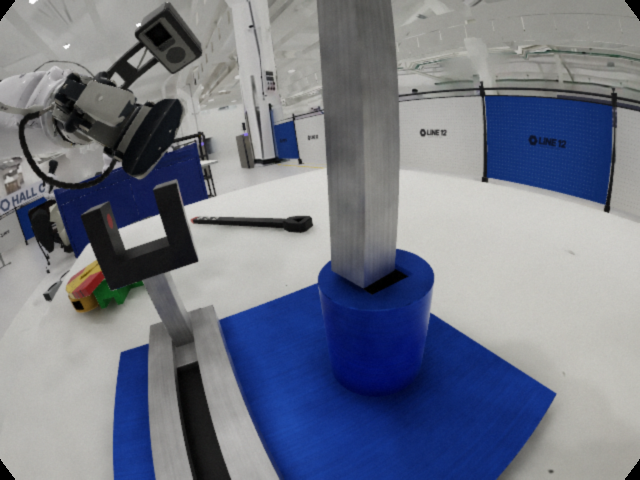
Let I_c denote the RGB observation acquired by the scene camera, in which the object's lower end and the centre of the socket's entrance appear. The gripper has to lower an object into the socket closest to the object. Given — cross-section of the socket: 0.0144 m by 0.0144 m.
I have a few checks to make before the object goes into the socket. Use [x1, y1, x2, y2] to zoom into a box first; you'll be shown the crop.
[200, 100, 460, 360]
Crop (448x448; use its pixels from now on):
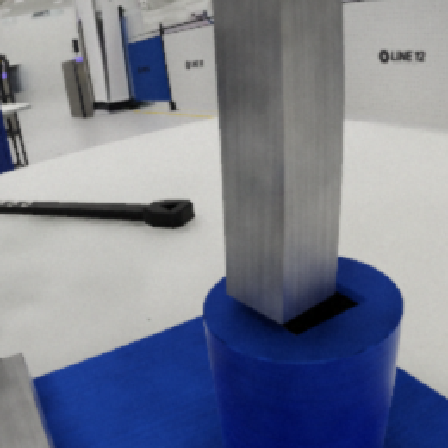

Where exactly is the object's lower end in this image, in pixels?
[280, 295]

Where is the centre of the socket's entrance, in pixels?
[303, 298]

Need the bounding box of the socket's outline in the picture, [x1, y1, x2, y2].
[244, 269, 363, 333]

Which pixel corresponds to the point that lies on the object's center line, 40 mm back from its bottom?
[279, 57]

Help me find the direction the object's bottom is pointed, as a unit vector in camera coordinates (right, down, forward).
[0.06, 0.91, 0.41]

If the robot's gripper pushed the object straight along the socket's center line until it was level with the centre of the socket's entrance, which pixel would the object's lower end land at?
[281, 301]

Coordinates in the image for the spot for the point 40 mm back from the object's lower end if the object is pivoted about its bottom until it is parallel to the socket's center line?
[262, 58]

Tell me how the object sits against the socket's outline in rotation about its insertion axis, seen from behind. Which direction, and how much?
Counterclockwise, 9 degrees

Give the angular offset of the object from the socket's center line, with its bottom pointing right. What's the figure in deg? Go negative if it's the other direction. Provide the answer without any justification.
-4

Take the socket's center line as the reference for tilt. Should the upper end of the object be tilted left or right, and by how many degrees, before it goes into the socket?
Left, 4 degrees

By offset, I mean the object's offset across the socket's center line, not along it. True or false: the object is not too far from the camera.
True

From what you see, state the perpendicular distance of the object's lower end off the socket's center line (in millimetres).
4.0 mm
